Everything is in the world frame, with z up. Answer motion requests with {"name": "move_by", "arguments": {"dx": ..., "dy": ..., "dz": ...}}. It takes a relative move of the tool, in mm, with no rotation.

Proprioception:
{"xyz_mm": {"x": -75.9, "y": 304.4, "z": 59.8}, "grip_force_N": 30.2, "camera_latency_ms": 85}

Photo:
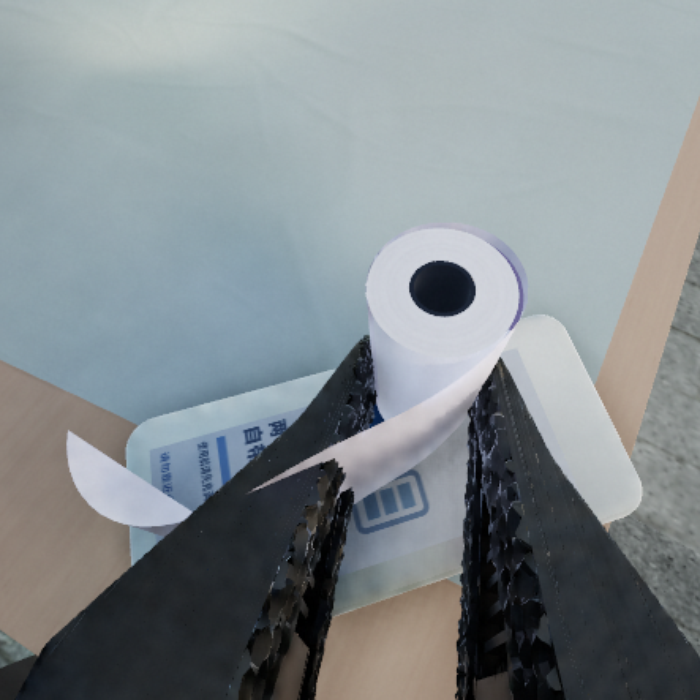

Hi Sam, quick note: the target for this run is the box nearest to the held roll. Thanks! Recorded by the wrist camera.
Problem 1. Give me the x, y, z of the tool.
{"x": -75.9, "y": 304.4, "z": 59.8}
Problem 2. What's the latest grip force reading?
30.2 N
